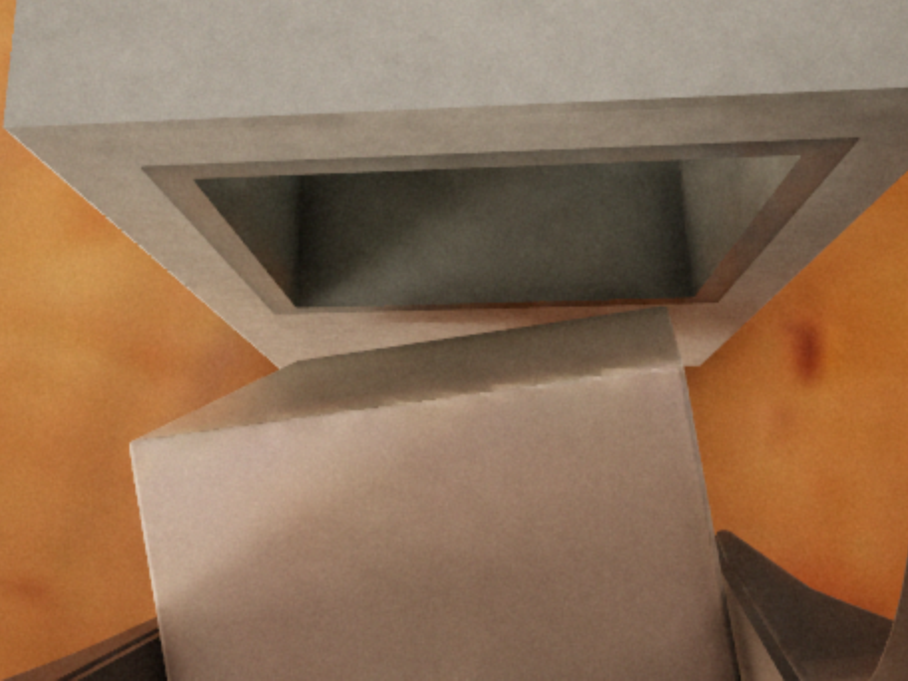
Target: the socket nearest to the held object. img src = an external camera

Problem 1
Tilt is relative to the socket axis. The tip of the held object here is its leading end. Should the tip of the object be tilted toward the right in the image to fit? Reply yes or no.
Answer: yes
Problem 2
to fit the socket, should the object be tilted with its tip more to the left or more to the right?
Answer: right
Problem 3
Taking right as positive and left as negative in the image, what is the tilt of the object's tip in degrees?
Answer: -8°
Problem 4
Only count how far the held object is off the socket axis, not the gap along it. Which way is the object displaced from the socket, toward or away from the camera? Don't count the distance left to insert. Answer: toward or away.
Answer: away
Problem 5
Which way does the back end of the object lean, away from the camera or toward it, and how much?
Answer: Away from the camera, 17 degrees.
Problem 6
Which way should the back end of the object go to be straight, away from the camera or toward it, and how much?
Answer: Toward the camera, 17 degrees.
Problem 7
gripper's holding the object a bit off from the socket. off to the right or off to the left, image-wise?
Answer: to the left
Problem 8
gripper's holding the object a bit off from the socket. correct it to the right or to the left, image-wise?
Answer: to the right
